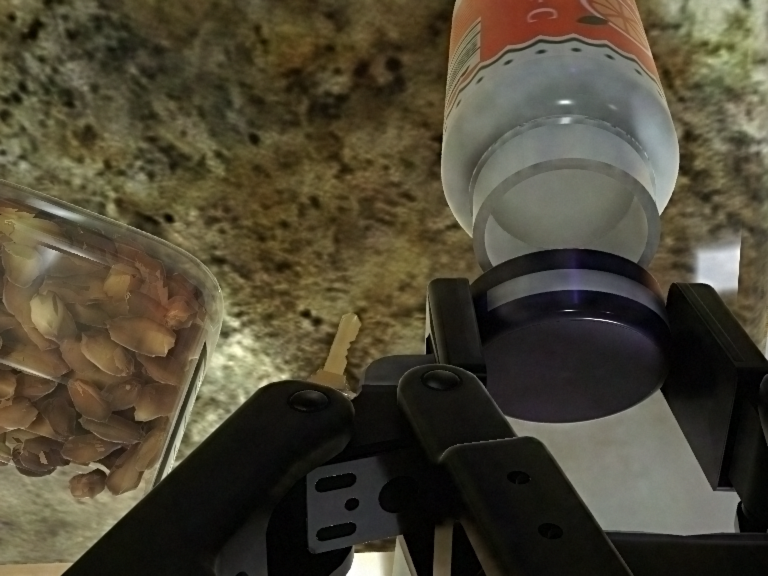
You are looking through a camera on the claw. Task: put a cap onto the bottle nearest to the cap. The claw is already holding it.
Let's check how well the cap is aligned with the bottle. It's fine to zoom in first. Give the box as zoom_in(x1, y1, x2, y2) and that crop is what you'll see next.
zoom_in(338, 50, 768, 480)
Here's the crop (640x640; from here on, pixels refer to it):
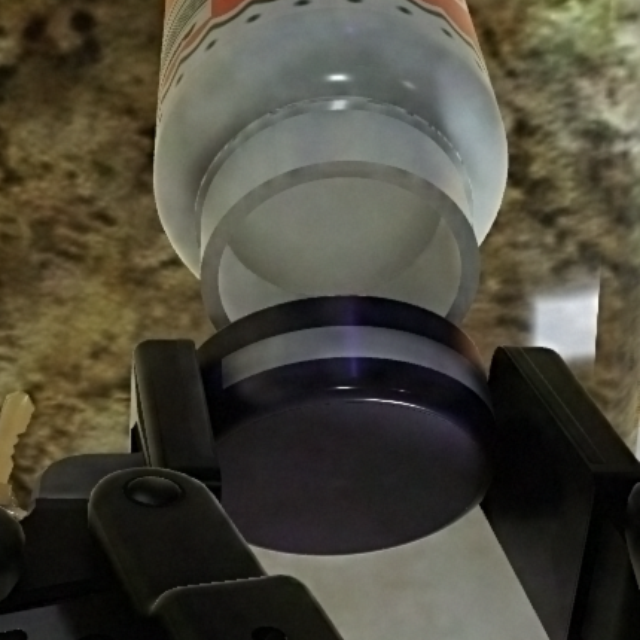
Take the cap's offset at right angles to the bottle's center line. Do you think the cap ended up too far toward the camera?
No
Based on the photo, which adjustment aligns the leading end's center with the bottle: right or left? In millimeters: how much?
Right, 3 mm
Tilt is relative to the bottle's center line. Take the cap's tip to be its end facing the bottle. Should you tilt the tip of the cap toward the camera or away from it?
away
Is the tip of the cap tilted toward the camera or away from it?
toward
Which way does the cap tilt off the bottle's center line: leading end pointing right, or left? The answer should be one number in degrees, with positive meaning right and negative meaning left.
-0.4
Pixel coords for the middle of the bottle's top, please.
(338, 279)
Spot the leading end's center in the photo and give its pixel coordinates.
(328, 389)
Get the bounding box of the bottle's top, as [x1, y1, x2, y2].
[198, 159, 480, 384]
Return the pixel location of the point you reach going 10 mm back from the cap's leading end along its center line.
(334, 453)
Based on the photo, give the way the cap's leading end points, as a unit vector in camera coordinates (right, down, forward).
[0.04, -0.79, 0.61]
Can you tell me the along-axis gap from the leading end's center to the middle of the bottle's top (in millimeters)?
8 mm
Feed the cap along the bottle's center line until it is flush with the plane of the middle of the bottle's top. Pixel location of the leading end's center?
(324, 352)
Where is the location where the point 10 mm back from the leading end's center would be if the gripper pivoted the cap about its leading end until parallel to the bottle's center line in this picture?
(332, 441)
